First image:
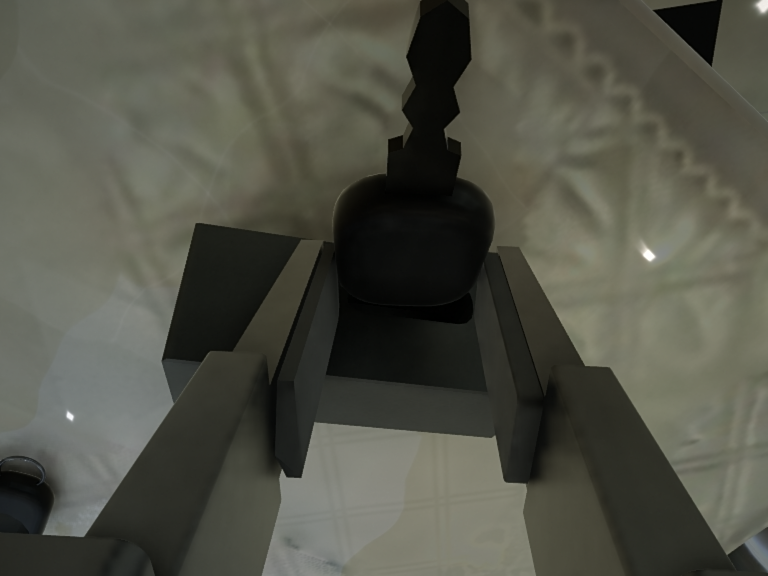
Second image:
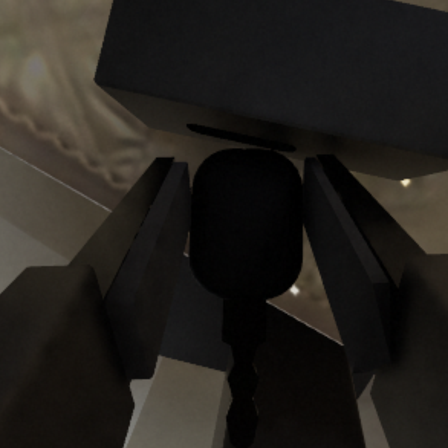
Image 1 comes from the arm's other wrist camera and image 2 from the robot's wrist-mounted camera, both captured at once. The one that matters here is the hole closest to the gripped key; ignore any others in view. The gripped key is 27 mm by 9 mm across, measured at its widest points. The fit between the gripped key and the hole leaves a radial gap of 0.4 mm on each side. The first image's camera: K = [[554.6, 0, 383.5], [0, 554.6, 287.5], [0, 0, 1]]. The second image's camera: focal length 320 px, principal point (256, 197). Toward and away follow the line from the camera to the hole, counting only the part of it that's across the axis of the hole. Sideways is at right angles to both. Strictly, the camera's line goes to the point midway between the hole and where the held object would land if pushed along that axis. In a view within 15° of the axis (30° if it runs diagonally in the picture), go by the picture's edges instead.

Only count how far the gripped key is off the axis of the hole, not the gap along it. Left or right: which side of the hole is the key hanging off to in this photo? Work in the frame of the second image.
right

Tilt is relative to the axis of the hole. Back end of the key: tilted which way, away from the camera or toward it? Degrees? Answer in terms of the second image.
Toward the camera, 6°

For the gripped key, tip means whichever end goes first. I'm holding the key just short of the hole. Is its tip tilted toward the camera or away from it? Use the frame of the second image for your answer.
Away from the camera.

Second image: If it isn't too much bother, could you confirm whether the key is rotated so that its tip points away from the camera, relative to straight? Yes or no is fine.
Yes

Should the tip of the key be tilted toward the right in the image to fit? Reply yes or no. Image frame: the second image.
yes

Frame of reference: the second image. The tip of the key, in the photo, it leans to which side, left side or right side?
left
